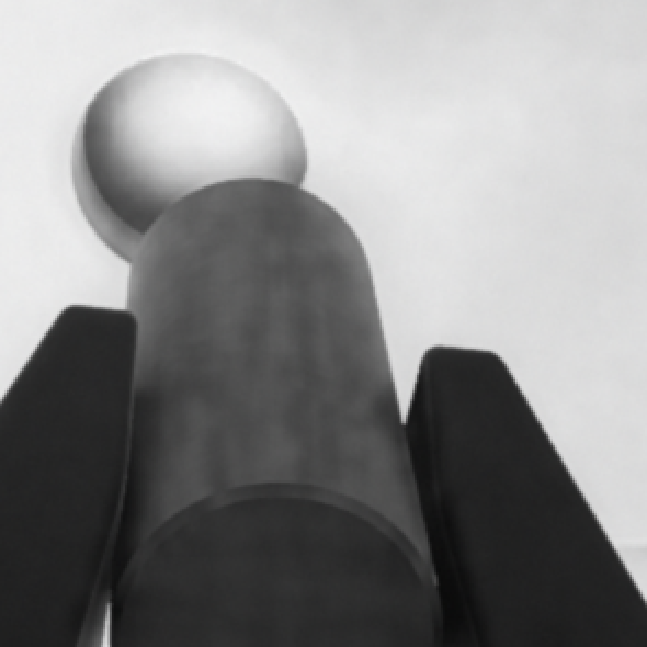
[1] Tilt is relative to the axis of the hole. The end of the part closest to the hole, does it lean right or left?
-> It leans left.
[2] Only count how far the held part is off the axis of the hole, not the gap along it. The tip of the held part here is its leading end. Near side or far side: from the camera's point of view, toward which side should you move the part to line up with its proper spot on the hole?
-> Near side
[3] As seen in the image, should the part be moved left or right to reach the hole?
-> Left
